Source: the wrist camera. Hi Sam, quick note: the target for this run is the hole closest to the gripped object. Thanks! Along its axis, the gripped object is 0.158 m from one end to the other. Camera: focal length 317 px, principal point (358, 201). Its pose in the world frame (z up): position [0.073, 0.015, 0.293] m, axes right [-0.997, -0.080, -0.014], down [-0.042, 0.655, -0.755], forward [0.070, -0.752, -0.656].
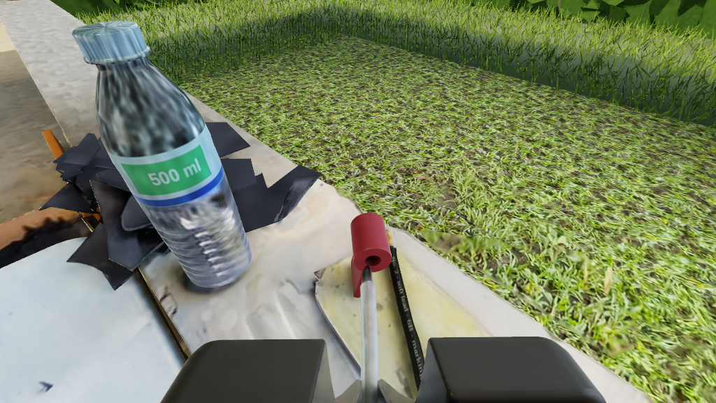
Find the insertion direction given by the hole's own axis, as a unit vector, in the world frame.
[0.16, -0.99, 0.00]
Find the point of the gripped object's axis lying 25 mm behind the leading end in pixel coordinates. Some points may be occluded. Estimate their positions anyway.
(367, 289)
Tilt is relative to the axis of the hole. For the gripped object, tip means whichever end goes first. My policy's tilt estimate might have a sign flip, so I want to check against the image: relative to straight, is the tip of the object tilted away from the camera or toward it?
The tip is tilted away from the camera.
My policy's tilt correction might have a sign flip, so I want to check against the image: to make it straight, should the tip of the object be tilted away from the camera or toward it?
The tip should be tilted toward the camera.
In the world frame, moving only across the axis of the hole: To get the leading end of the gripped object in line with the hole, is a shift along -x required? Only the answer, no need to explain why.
Yes
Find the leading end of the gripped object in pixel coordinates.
(367, 267)
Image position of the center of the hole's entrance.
(372, 260)
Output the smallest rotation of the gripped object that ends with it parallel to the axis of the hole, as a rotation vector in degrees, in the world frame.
[-17, -3, 6]
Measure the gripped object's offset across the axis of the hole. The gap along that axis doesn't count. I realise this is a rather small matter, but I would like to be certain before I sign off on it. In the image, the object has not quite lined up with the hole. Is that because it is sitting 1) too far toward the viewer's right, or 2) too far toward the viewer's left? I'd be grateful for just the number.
2
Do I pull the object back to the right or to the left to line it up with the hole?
right
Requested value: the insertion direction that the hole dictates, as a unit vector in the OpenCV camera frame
[-0.08, -0.65, 0.75]
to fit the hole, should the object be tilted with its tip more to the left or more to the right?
left
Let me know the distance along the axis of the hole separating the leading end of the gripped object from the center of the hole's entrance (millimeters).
5.1
